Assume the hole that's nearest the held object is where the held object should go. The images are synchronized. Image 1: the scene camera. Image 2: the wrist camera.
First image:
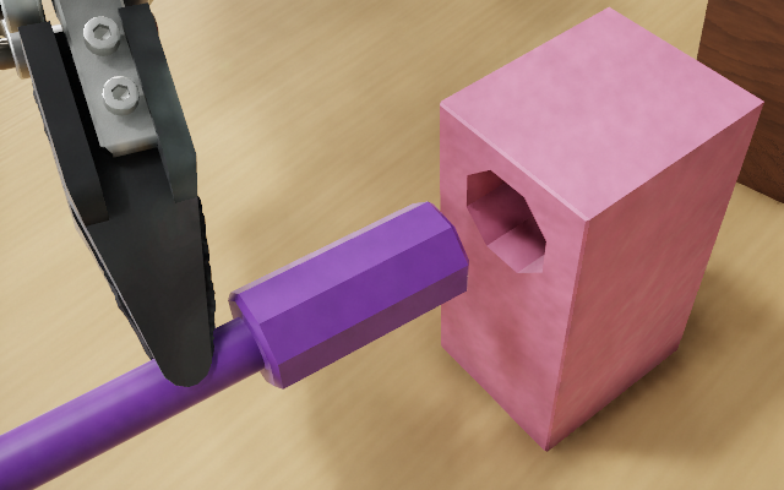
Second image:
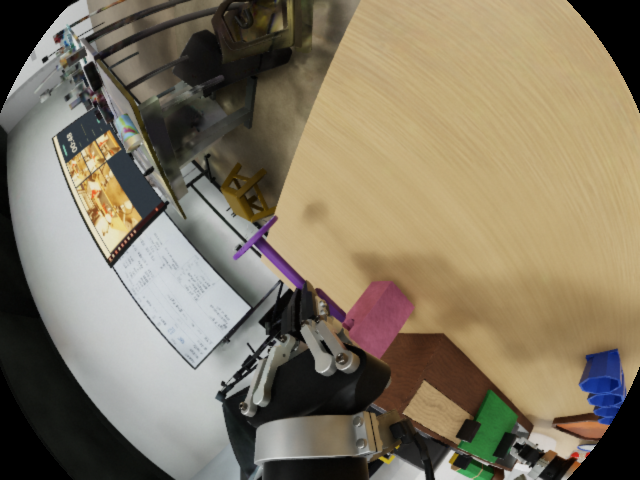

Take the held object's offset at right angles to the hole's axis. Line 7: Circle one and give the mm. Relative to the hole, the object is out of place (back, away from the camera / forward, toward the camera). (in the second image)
Forward, toward the camera, 3 mm
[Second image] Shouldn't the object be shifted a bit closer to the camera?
No
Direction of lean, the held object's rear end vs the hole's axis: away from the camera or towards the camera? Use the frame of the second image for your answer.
towards
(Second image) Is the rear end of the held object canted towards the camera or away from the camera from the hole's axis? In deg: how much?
towards, 5 deg
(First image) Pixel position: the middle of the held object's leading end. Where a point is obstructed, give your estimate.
x=443, y=244
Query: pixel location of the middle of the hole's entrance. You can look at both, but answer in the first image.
x=504, y=223
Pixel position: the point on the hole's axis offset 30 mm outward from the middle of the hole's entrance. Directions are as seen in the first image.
x=378, y=304
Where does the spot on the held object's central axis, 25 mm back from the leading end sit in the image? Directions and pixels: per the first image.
x=327, y=304
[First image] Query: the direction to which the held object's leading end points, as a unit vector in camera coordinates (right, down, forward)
[0.84, -0.42, 0.33]
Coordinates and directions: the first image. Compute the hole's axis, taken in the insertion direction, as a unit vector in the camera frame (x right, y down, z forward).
[0.79, -0.49, 0.37]
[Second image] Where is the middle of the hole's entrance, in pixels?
x=346, y=327
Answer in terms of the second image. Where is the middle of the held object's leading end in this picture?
x=339, y=320
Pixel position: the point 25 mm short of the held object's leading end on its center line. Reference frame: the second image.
x=322, y=304
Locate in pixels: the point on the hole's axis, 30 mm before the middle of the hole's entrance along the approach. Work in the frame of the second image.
x=326, y=308
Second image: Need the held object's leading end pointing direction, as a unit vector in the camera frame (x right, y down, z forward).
[0.66, 0.72, 0.23]
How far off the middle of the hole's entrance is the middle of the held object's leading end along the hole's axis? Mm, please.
12 mm
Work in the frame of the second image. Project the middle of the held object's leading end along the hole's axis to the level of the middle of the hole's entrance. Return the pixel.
x=347, y=327
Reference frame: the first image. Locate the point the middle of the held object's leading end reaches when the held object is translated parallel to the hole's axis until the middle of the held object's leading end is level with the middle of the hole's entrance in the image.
x=493, y=212
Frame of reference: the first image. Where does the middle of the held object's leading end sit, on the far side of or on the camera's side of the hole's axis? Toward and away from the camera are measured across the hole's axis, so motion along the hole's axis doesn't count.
far side
